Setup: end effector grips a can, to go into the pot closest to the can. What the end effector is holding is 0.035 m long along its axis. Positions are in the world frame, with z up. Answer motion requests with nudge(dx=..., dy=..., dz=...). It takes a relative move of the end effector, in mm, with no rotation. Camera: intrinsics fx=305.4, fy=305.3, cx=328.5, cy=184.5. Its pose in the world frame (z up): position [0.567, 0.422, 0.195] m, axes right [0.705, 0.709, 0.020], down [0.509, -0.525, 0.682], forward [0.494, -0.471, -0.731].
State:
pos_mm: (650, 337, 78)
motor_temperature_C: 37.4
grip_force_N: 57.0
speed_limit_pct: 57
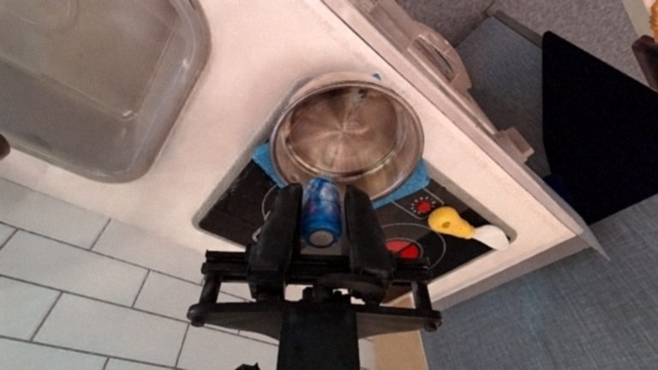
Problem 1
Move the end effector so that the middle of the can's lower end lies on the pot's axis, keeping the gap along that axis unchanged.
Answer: nudge(dx=7, dy=15, dz=0)
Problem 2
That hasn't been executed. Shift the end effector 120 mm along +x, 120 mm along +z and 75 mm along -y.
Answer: nudge(dx=120, dy=-75, dz=120)
